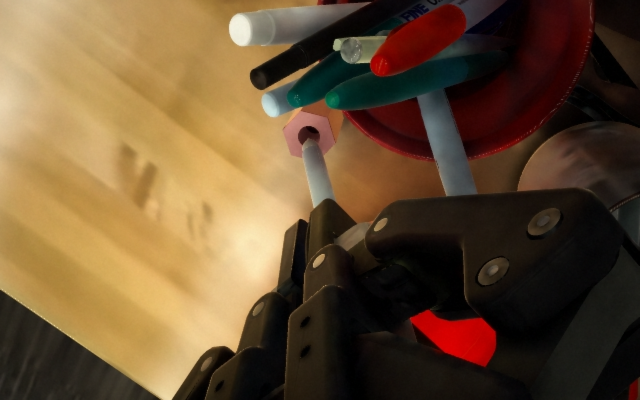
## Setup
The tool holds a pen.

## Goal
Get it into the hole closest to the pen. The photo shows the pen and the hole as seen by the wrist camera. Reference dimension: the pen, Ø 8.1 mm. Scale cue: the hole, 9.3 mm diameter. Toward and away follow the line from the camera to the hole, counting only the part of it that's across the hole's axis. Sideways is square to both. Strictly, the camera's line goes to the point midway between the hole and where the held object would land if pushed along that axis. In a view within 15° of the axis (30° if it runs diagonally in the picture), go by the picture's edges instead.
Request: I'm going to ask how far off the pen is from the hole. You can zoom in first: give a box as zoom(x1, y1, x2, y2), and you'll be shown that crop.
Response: zoom(250, 90, 350, 190)
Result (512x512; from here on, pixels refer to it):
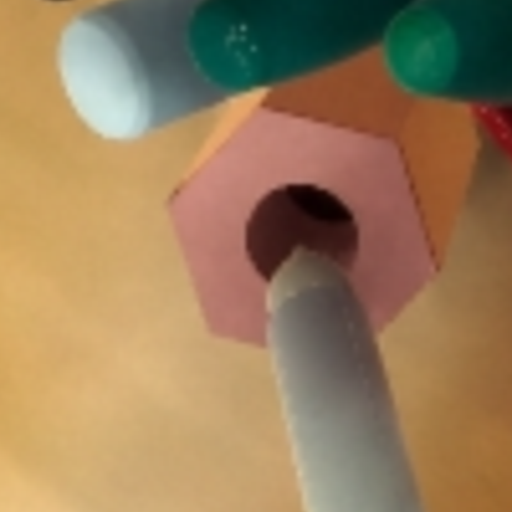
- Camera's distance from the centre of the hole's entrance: 25.0 cm
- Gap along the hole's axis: 1.4 mm
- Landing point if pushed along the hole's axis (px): (301, 243)
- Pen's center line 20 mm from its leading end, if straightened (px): (264, 320)
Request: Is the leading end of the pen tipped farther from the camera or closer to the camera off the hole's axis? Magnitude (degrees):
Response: 5° closer
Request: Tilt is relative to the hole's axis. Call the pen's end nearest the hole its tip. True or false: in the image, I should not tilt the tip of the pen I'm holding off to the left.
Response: True
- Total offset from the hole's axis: 0.3 mm
